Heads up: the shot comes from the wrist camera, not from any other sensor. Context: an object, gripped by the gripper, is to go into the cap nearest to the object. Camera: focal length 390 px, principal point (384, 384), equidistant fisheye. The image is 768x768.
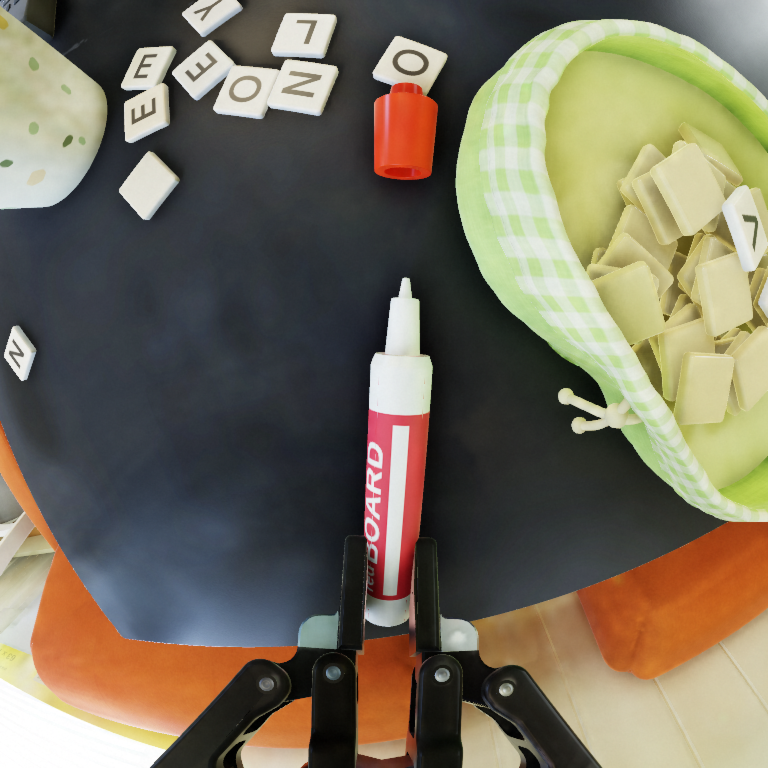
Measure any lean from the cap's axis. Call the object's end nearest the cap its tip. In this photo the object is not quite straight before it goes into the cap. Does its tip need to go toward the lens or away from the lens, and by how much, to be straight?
Toward the lens, 7°
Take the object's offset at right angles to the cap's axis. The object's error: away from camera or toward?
Away from the camera.
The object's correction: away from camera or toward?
Toward the camera.
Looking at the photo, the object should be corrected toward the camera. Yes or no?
Yes
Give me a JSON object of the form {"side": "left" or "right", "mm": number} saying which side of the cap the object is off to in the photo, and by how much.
{"side": "right", "mm": 2.4}
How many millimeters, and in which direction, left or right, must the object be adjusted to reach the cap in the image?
2.4 mm, left
